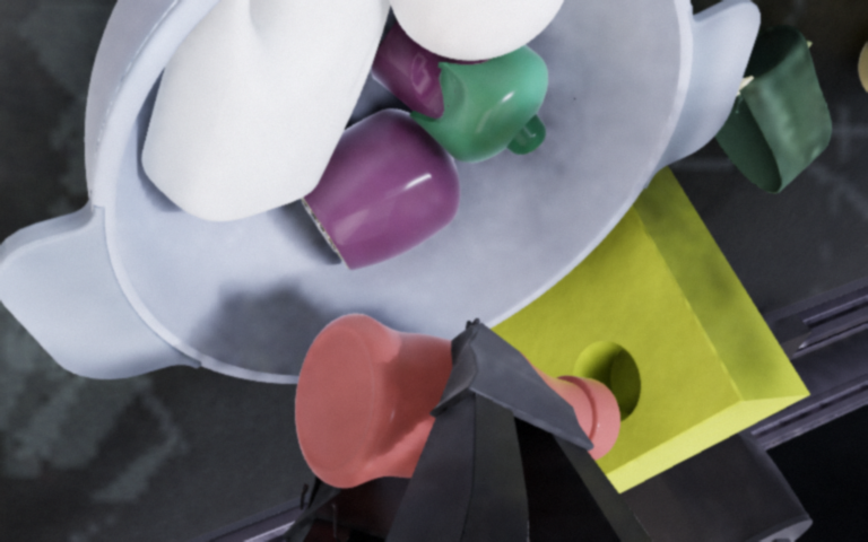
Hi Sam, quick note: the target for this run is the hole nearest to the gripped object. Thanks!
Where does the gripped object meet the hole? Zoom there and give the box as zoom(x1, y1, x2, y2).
zoom(260, 12, 790, 542)
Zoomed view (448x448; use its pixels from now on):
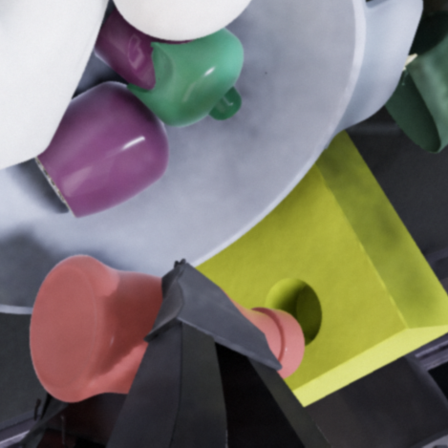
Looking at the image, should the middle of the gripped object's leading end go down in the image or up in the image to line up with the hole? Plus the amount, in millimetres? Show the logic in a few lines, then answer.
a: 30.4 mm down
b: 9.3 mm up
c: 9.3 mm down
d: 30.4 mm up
Leading end at (277, 344), hole at (291, 312)
Gap along the axis ≈ 20.1 mm
Pushed straight in, it lands at (318, 340)
Its miss has a component of 29.3 px down in the image
Scale that way ≈ 3.15 px/mm
Offset = 29.3 / 3.15 = 9.3 mm
Final answer: b
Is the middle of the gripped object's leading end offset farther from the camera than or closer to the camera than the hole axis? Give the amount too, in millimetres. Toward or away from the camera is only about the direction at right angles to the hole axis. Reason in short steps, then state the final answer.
Leading end at (277, 344), hole at (291, 312)
Gap along the axis ≈ 20.1 mm
Pushed straight in, it lands at (318, 340)
Its miss has a component of 22.7 px closer to the camera
Scale that way ≈ 2.57 px/mm
Offset = 22.7 / 2.57 = 8.8 mm
Final answer: closer, 8.8 mm
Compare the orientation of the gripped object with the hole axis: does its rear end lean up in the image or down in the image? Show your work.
Leading end at (277, 344)
50 mm back along its center line: (149, 333)
If it were straight, that would be at (148, 357)
The difference has a component of 24.1 px up in the image
At about 4.19 px/mm, that's 24.1 / 4.19 = 5.8 mm
Its rear end leans asin(5.8 / 50) = 7° that way, so its leading end points down in the image
Final answer: up
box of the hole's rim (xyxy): [264, 277, 321, 348]
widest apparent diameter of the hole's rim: 71 px
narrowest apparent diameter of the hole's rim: 57 px
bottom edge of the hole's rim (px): (296, 348)
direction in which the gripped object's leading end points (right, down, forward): [0.76, 0.18, 0.62]
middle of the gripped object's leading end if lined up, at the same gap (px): (251, 314)
